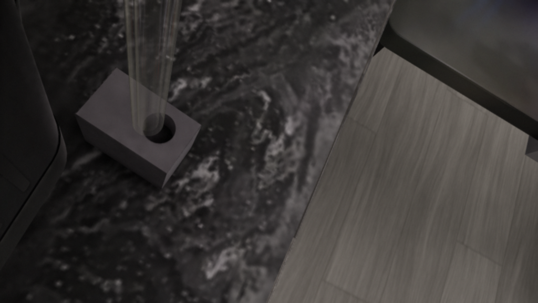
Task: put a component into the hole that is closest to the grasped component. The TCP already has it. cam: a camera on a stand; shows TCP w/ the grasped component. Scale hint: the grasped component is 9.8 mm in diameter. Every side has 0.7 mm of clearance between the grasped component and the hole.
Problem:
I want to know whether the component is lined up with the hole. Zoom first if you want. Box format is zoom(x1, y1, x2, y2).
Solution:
zoom(80, 60, 180, 160)
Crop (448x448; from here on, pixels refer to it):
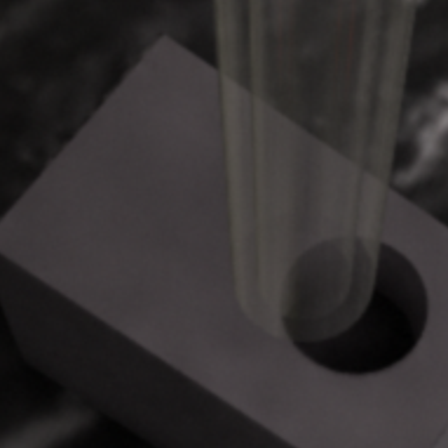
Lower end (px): (304, 276)
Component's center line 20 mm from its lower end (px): (308, 172)
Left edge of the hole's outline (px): (279, 294)
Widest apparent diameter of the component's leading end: 142 px
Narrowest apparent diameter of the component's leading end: 128 px
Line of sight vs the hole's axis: 18°
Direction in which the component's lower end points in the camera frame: [-0.29, 0.26, 0.92]
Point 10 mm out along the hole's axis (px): (361, 263)
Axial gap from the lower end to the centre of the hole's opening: 0.010 m
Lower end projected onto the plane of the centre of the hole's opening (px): (300, 319)
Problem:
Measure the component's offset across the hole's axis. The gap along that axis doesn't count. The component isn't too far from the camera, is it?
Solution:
No, it isn't.
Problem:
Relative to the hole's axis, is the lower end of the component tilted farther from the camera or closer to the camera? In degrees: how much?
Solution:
0°
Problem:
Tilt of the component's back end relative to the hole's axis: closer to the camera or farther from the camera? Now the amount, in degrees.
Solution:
0°
